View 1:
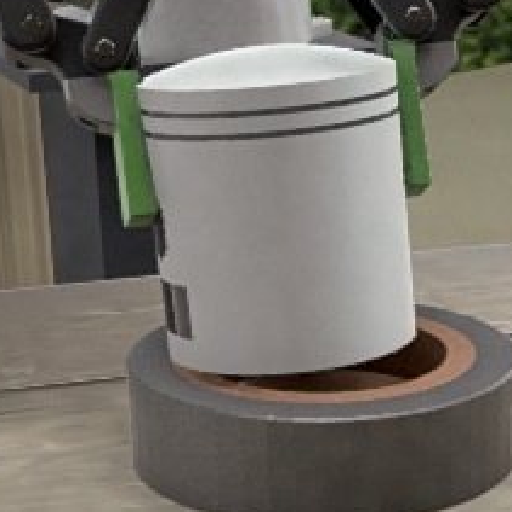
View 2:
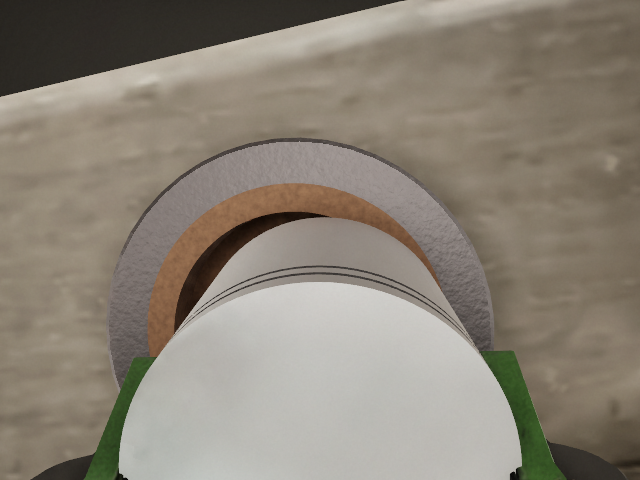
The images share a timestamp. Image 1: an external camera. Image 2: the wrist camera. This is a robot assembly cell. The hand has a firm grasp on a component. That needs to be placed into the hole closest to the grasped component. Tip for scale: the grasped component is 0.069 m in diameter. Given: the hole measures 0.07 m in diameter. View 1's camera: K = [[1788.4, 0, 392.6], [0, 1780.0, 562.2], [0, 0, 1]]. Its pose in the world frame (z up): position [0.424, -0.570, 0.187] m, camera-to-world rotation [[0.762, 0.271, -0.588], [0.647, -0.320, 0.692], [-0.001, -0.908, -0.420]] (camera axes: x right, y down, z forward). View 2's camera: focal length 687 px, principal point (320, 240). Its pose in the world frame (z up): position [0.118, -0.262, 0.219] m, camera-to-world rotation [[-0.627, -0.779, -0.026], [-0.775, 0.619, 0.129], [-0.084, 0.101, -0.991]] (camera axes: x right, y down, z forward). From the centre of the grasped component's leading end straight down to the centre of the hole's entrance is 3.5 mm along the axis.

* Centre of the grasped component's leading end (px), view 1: (292, 341)
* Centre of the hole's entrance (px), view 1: (323, 351)
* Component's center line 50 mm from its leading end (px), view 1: (274, 162)
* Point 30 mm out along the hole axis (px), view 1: (321, 247)
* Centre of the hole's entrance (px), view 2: (295, 335)
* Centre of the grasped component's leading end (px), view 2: (324, 340)
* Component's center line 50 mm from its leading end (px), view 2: (321, 418)
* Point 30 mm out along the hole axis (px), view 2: (280, 365)
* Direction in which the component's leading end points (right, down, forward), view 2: [0.02, -0.18, 0.98]
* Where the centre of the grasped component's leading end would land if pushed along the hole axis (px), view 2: (325, 337)
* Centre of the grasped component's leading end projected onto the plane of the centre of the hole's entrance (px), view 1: (293, 353)
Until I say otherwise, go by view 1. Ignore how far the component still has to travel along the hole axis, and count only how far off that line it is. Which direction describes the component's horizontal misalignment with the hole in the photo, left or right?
Left
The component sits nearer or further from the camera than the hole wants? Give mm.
Nearer, 0.7 mm.
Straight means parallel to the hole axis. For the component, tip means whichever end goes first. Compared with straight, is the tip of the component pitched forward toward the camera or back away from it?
The tip is pitched forward toward the camera.
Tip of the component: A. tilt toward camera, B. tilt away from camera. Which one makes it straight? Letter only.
B
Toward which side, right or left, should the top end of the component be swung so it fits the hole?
right
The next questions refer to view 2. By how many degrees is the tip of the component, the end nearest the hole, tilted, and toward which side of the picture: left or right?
4° to the left
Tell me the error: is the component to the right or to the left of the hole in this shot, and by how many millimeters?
To the right, 8.6 millimeters
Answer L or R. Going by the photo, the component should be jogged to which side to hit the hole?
L
